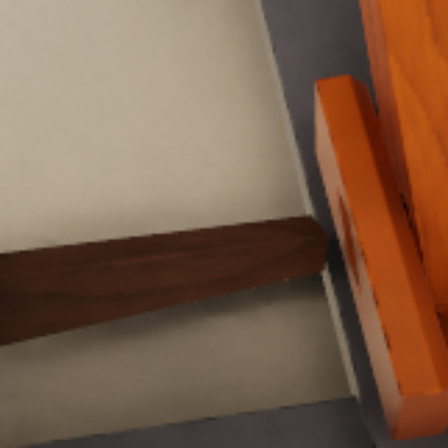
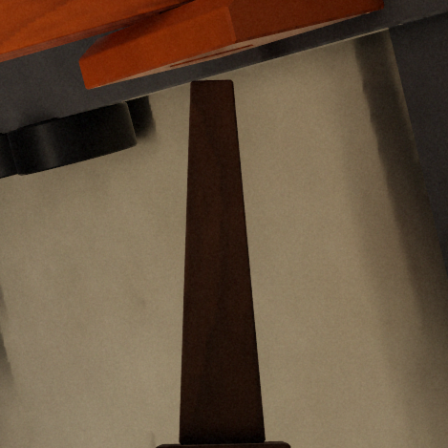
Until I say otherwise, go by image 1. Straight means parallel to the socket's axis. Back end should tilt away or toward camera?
away
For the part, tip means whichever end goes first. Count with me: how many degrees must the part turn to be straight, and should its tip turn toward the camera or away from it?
21 degrees, toward the camera.
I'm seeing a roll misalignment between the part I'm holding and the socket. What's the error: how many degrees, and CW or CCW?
7° CW
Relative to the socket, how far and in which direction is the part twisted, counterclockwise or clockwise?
It's twisted 7° clockwise.
